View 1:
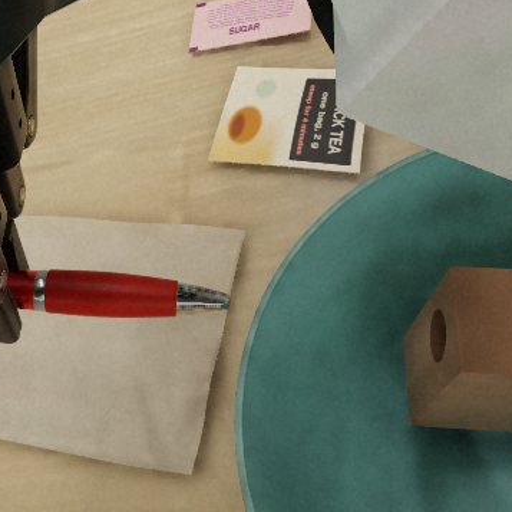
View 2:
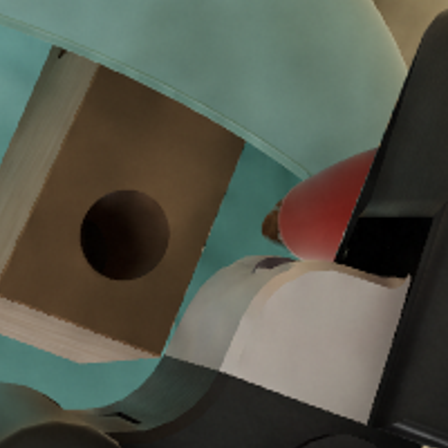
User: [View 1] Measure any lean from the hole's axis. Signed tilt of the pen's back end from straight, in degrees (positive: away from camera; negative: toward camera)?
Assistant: -2°
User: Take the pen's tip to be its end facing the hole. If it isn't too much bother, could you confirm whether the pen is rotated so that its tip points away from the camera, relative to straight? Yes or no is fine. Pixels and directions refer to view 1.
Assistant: Yes
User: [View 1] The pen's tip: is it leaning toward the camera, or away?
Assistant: away
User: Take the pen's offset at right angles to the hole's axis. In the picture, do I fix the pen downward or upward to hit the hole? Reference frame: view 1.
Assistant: Fix it downward in the picture.
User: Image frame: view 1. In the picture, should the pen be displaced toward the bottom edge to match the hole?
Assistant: Yes
